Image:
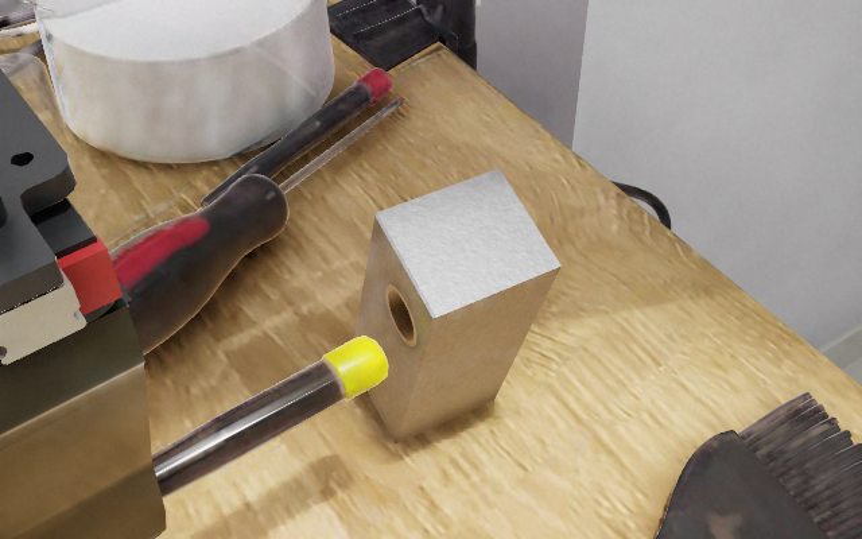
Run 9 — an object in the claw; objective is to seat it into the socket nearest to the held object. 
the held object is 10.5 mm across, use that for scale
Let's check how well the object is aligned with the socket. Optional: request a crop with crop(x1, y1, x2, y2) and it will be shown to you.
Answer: crop(160, 199, 500, 539)
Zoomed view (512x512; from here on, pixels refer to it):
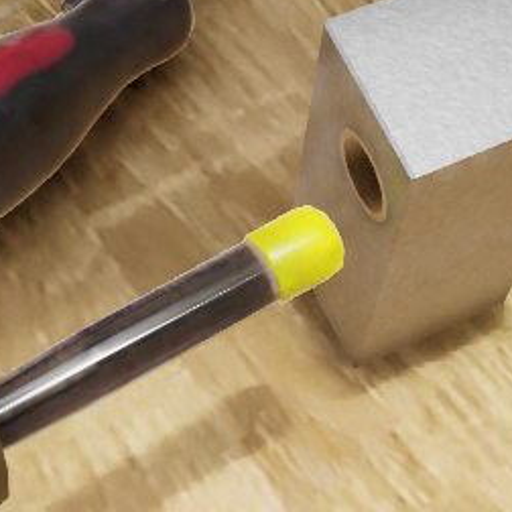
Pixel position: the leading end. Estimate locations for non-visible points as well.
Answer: [328, 233]
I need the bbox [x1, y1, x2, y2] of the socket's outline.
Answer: [344, 136, 382, 214]
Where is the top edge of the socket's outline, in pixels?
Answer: [347, 136]
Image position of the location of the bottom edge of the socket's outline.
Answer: [378, 214]
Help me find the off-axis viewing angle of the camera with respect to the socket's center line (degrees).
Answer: 73
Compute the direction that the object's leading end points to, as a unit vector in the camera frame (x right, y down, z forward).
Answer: [0.81, -0.42, 0.41]
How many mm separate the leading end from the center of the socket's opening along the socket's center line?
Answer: 8.3 mm
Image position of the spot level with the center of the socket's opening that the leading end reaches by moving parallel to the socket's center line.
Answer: [383, 211]
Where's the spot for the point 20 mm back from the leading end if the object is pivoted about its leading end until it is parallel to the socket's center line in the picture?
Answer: [192, 290]
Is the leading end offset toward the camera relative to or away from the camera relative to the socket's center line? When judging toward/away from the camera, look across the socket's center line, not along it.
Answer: Toward
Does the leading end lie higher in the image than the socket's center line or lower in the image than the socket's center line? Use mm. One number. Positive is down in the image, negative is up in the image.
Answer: +5.7
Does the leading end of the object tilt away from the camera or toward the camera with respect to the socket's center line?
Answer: Away
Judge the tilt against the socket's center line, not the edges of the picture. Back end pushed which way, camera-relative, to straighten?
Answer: Away from the camera.
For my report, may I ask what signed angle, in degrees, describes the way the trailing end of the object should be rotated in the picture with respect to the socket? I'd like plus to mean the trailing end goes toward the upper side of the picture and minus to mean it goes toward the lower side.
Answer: +6°
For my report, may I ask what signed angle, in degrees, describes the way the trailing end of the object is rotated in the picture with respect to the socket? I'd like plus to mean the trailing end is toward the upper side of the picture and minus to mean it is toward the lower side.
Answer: -6°
